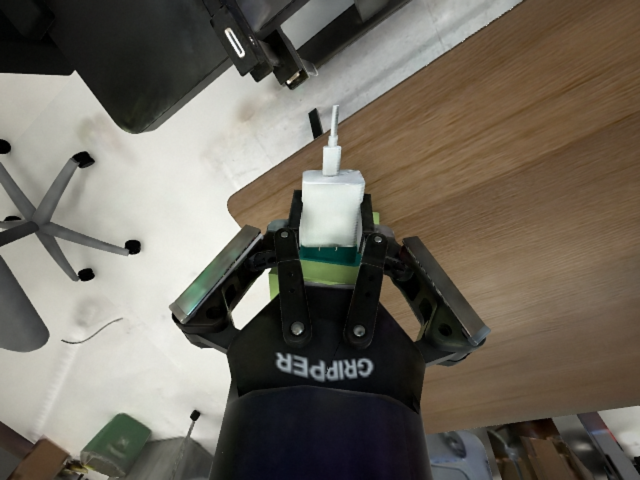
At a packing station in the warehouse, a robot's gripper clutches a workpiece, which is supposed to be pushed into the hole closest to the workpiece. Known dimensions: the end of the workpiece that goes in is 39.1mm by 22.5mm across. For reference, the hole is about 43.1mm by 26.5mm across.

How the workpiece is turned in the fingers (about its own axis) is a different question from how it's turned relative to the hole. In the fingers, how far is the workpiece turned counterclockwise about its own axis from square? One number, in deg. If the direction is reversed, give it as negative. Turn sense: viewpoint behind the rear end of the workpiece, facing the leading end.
7.6

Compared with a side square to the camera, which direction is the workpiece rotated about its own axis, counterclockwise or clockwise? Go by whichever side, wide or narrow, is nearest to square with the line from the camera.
Counterclockwise

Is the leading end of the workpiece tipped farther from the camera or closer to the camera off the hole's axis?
Farther

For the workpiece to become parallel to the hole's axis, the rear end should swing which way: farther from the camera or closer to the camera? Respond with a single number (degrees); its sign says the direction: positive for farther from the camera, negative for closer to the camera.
5.3

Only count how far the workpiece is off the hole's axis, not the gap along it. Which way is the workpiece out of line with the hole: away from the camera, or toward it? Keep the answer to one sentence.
It is out of line away from the camera.

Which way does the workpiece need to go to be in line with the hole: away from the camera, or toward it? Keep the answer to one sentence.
It needs to go toward the camera.

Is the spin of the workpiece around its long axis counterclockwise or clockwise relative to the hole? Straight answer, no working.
Counterclockwise

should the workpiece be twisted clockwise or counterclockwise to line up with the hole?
clockwise

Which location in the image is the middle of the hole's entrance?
(327, 251)

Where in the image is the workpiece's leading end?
(327, 248)

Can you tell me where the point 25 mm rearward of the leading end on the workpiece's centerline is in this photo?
(329, 219)

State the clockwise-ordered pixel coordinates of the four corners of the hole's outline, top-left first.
(303, 239), (357, 245), (354, 264), (294, 257)

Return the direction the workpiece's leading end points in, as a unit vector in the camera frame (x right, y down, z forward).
[-0.04, 0.83, 0.56]

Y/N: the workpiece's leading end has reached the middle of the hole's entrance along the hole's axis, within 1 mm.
Yes

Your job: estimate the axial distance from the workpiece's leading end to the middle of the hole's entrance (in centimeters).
0.1

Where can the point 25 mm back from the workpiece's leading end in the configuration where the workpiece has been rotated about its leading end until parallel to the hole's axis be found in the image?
(328, 217)

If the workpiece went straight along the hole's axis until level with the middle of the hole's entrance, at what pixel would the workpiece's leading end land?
(327, 249)
